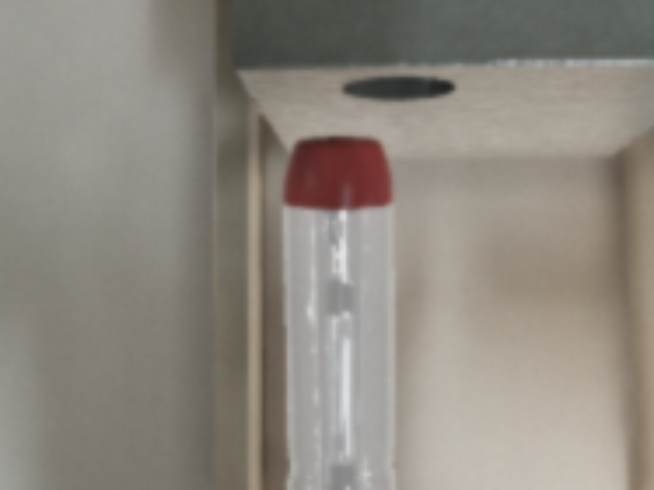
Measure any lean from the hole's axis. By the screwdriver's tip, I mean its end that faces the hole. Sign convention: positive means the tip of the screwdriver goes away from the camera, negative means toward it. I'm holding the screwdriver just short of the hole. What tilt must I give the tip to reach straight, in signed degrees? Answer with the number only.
13
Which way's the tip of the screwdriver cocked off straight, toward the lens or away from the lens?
Toward
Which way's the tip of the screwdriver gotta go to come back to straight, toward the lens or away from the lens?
Away
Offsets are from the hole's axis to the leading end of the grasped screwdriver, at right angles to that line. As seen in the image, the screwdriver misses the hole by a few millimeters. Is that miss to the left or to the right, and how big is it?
To the left, 8.6 mm
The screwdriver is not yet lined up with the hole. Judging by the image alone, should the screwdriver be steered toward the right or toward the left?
Toward the right
